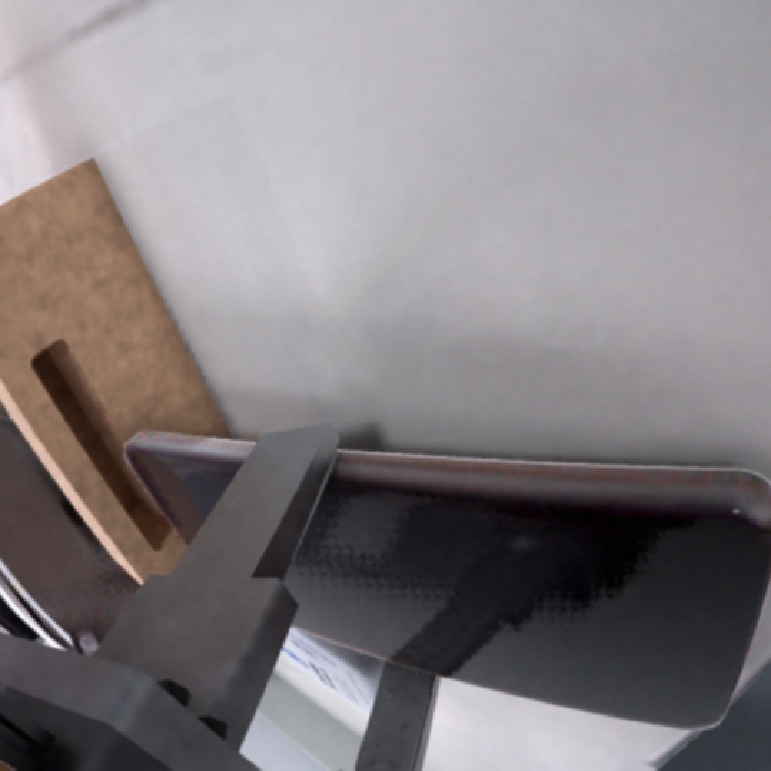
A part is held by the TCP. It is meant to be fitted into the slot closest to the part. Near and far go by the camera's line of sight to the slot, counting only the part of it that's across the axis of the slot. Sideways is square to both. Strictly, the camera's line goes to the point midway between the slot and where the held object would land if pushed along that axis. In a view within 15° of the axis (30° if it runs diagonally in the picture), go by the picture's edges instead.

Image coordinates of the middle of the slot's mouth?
(111, 455)

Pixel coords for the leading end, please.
(182, 524)

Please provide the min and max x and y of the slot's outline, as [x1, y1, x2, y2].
[27, 336, 183, 554]

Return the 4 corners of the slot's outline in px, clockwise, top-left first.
(27, 360), (63, 336), (183, 530), (156, 554)

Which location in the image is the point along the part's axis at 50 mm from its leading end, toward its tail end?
(289, 555)

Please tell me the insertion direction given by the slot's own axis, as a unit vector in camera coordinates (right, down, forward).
[-0.62, -0.12, 0.77]

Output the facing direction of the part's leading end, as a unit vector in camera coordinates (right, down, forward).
[-0.69, 0.04, 0.72]

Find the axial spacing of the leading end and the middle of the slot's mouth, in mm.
5.2 mm

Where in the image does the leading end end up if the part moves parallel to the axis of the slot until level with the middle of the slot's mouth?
(174, 518)

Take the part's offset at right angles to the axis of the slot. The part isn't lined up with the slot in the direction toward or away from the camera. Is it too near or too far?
Too far

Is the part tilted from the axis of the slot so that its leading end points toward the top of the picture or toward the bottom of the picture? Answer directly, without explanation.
Down
